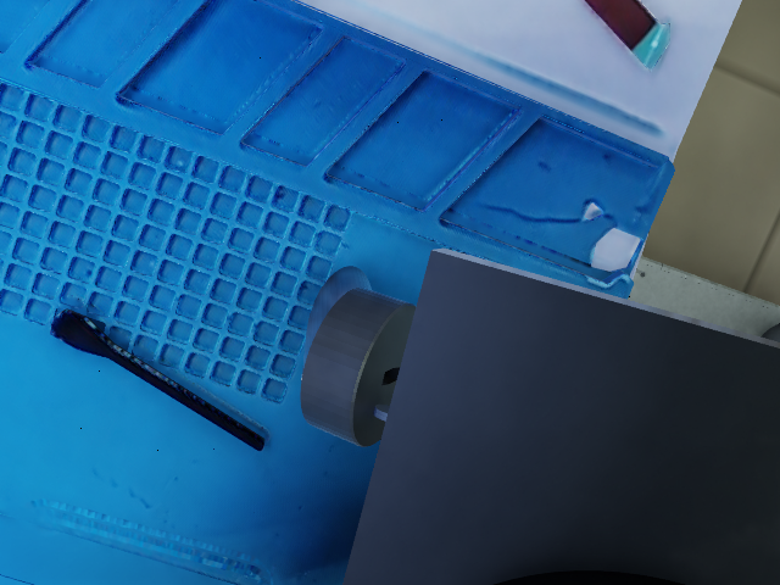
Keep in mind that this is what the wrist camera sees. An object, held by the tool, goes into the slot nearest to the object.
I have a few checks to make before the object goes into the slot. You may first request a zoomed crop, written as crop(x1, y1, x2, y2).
crop(320, 330, 470, 480)
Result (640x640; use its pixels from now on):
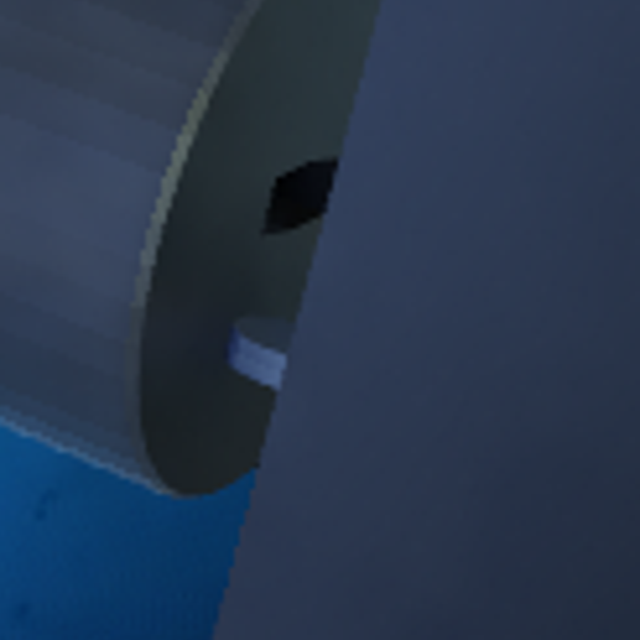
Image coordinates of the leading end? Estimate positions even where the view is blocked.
(237, 335)
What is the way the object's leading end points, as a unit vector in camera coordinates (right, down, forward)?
[-0.89, -0.28, 0.37]
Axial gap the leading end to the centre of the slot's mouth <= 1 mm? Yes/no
Yes
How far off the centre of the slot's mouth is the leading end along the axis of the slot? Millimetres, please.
0 mm
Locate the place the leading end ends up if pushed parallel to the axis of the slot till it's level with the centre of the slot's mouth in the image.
(231, 333)
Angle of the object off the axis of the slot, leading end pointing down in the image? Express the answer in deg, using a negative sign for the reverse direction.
1
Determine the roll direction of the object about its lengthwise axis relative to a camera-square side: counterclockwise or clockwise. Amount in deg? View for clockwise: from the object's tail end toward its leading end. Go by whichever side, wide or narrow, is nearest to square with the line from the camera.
18° counterclockwise
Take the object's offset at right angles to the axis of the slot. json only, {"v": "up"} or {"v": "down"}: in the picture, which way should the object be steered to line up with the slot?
{"v": "up"}
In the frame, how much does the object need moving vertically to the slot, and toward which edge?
9 mm, toward the top edge
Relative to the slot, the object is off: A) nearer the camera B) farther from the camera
A
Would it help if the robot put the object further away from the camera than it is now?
Yes
